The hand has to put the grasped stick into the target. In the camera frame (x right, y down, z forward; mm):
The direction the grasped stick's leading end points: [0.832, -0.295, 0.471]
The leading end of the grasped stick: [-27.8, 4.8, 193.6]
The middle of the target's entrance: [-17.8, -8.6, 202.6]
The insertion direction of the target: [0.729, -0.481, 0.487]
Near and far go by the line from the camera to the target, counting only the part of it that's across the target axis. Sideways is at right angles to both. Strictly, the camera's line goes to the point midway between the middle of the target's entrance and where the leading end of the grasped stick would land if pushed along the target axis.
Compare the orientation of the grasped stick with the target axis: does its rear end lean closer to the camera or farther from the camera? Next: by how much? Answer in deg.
1 degree farther

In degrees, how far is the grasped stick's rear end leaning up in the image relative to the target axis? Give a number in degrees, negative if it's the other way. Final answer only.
12

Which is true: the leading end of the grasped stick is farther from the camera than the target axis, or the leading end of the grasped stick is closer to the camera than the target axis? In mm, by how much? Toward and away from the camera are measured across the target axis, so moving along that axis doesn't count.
0.7 mm closer

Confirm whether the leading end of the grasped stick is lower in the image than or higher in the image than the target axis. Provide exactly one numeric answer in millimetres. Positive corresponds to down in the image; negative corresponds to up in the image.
5.7
